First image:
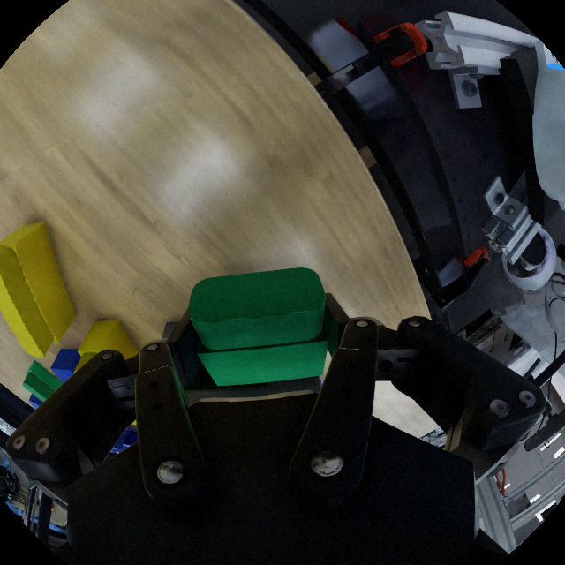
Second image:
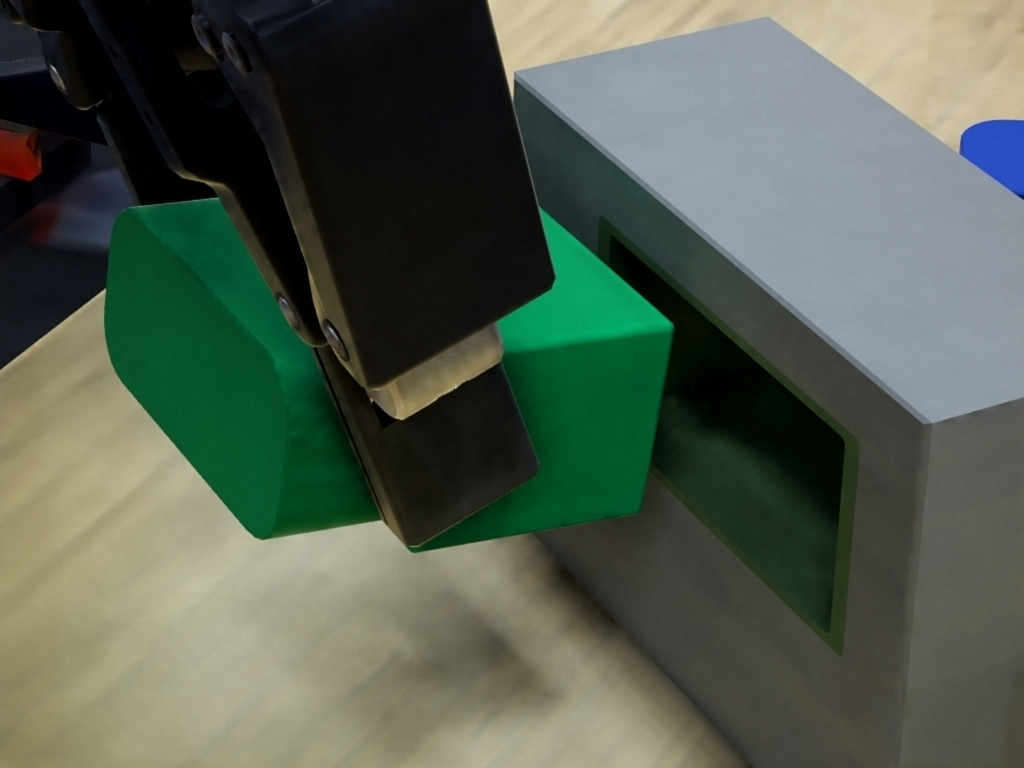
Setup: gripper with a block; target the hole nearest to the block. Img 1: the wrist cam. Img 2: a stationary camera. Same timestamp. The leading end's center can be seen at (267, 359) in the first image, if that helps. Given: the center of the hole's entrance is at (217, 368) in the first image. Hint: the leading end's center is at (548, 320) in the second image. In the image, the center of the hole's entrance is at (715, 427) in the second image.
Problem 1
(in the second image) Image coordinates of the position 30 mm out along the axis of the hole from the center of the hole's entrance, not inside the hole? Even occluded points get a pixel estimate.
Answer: (530, 478)
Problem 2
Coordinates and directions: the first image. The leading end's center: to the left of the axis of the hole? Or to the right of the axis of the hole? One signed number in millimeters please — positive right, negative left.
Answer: 32.5
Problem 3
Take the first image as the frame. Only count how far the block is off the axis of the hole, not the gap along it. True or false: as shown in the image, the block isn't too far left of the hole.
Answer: True
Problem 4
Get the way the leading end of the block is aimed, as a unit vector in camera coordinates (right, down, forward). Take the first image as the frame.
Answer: [0.05, 0.74, 0.67]
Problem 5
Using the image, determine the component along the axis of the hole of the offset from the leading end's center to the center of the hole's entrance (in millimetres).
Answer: 9.1 mm
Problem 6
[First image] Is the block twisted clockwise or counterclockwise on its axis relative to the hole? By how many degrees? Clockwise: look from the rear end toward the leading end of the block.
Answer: Clockwise, 1°
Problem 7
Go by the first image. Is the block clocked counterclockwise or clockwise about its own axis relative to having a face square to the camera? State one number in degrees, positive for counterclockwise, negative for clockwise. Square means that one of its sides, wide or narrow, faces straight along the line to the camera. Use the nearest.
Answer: -6
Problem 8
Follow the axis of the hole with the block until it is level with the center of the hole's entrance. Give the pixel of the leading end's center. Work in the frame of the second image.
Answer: (601, 306)
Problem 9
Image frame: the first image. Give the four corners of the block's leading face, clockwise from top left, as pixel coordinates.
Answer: (218, 343), (313, 333), (323, 375), (216, 386)
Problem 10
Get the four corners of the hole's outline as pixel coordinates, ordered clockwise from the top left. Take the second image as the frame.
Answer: (609, 232), (845, 439), (829, 636), (603, 416)
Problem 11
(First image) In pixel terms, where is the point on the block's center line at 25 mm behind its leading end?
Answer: (263, 336)
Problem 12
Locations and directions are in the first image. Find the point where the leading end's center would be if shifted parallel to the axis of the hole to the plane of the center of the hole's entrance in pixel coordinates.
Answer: (268, 367)
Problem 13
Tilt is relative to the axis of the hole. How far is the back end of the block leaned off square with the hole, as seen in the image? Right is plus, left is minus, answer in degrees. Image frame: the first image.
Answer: -3°
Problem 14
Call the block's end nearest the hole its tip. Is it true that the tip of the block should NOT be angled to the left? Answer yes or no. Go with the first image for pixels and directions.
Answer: no
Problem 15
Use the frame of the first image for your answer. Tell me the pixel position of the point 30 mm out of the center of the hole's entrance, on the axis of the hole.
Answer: (206, 338)
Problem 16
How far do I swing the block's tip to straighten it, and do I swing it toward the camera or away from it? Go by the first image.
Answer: 7°, toward the camera
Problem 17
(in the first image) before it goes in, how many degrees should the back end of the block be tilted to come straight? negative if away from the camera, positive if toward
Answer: -7°
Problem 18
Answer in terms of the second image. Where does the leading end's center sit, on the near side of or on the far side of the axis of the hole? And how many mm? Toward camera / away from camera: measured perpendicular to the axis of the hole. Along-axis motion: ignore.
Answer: Far side, 26.2 mm
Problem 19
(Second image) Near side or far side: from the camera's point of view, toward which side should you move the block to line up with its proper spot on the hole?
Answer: Near side
